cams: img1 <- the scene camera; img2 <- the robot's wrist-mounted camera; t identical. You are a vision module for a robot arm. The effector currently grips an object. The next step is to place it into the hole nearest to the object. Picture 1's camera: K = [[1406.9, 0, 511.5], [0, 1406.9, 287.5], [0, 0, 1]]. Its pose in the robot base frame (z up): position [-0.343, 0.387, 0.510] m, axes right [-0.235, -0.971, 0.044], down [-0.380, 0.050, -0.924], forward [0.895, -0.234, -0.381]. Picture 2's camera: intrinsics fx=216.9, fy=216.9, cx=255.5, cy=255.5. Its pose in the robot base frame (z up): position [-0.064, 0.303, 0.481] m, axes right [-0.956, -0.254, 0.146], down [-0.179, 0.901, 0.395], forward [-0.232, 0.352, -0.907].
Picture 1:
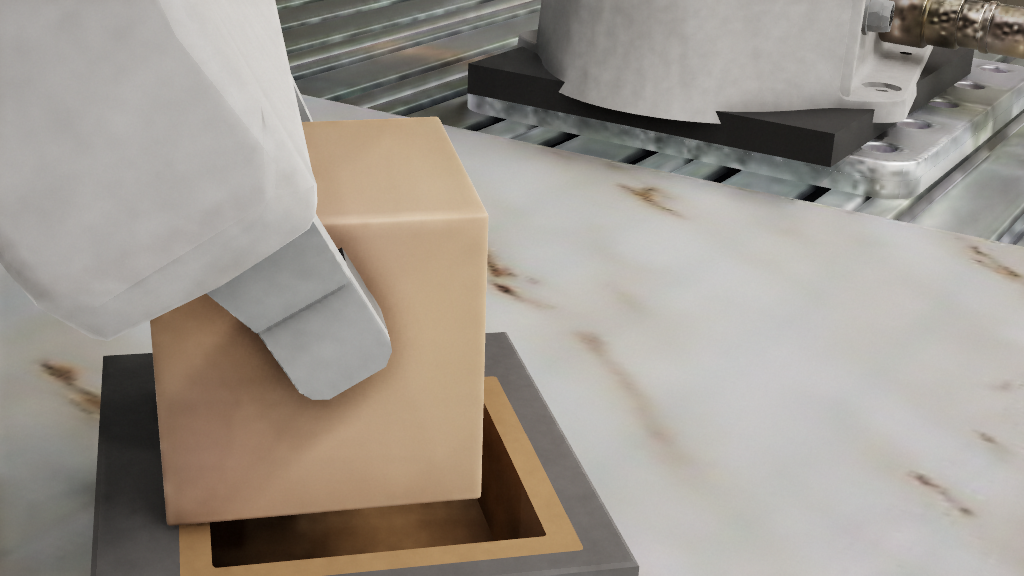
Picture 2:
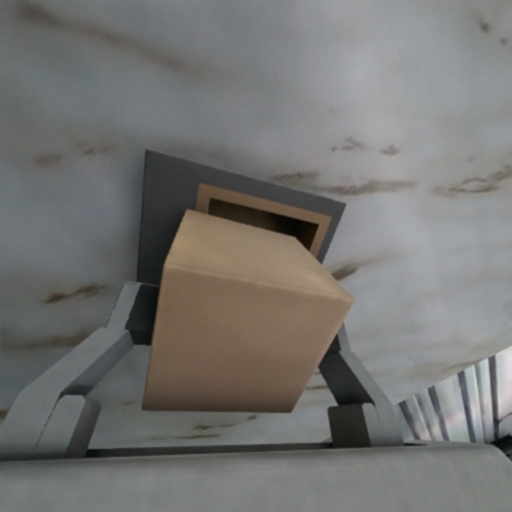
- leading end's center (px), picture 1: [317, 435]
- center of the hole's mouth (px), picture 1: [361, 467]
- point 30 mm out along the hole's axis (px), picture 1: [361, 333]
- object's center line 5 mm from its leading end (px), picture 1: [316, 414]
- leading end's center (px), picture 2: [230, 271]
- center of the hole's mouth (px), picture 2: [253, 262]
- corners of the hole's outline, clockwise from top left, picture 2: [209, 197], [319, 223], [286, 311], [191, 299]
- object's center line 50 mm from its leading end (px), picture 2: [237, 336]
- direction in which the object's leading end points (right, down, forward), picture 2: [-0.16, -0.42, 0.89]
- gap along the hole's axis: 1.5 mm
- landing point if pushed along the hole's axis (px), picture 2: [230, 270]
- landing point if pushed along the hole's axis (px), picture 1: [317, 441]
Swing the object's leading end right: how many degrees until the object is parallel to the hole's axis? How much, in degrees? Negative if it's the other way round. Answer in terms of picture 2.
0
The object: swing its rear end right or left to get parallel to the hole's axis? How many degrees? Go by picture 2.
0°
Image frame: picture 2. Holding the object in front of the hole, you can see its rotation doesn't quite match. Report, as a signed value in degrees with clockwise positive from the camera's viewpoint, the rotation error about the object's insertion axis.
+2 degrees
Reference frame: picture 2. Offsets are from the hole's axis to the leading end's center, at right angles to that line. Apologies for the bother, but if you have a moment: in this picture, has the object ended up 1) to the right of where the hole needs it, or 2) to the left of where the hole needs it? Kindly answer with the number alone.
2
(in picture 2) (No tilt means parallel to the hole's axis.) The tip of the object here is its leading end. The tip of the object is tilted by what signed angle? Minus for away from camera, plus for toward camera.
+2°
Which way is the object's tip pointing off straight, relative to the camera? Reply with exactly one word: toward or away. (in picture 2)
toward
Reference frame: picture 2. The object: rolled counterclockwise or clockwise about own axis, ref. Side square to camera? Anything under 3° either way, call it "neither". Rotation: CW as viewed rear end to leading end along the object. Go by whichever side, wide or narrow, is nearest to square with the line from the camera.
clockwise
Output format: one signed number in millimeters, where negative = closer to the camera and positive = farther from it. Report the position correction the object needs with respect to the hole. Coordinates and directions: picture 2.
-2.2
